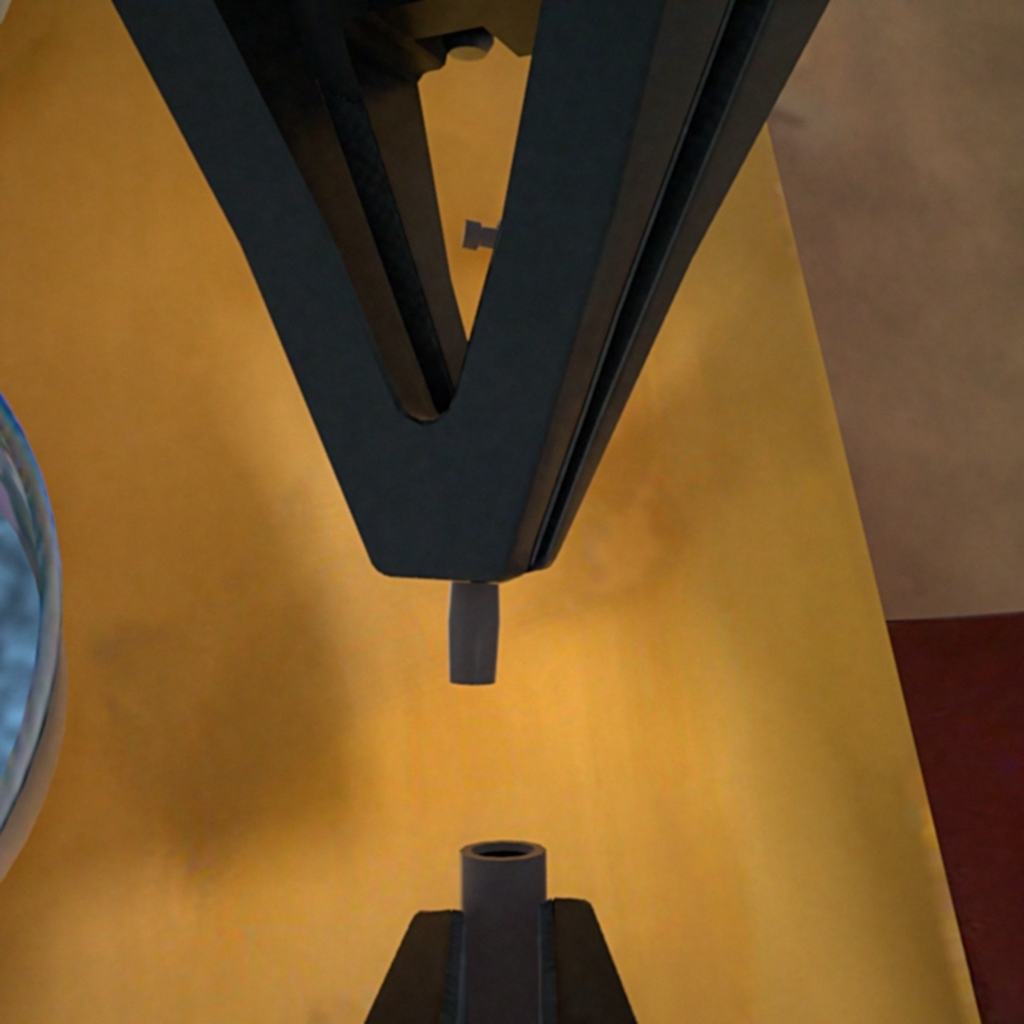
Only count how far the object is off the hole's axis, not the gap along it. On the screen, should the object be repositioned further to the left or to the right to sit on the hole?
It should be repositioned further to the right.

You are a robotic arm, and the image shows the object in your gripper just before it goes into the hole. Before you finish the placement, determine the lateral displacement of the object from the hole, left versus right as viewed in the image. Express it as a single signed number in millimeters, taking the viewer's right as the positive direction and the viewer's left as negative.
-3.0 mm

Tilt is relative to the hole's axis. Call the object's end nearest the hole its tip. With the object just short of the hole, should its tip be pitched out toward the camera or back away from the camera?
Out toward the camera

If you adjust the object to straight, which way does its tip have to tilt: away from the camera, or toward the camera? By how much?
Toward the camera, 5 degrees

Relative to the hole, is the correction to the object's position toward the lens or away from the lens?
Away from the lens

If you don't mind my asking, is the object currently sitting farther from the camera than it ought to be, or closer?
closer

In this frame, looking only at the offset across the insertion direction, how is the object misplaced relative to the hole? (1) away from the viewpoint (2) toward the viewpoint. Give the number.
2
